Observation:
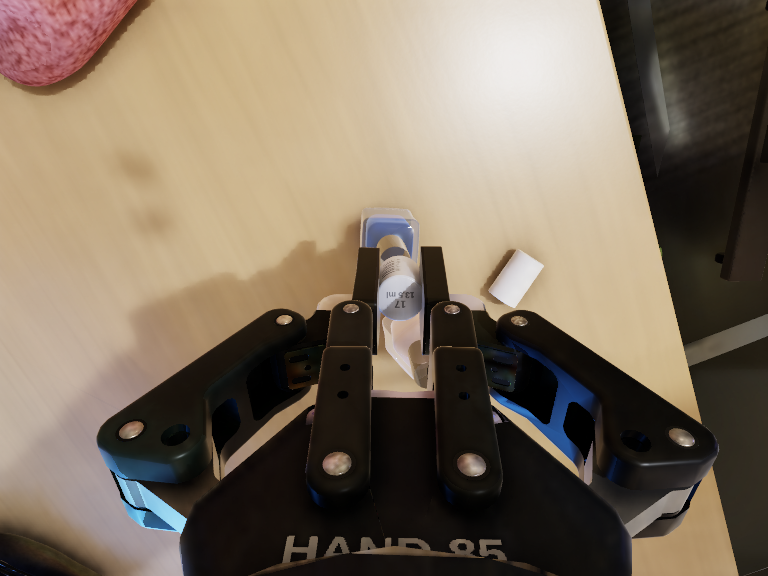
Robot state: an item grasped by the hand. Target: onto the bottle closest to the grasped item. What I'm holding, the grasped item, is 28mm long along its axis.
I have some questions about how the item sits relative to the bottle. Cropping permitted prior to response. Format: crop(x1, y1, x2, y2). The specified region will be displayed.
crop(330, 220, 430, 320)
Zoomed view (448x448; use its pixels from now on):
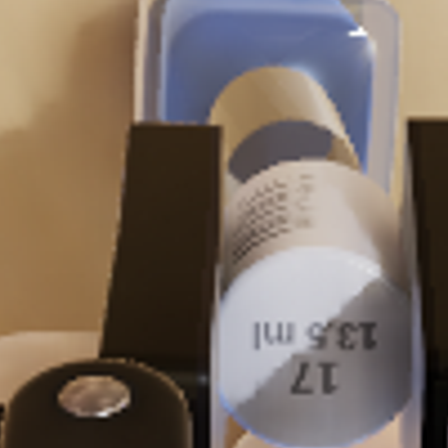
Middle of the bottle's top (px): (291, 188)
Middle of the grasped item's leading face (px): (310, 254)
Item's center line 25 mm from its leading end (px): (314, 343)
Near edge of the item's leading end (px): (281, 163)
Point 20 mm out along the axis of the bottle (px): (310, 246)
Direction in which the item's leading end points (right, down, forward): [0.02, -0.29, 0.96]
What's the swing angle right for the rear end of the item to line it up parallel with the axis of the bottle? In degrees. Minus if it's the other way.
4.1
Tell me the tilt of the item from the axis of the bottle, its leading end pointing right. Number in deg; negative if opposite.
4.1
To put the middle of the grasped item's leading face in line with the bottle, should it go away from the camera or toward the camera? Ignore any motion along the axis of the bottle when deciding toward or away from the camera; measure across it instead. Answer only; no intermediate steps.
Toward
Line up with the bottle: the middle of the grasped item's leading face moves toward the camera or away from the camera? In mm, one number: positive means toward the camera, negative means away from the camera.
3
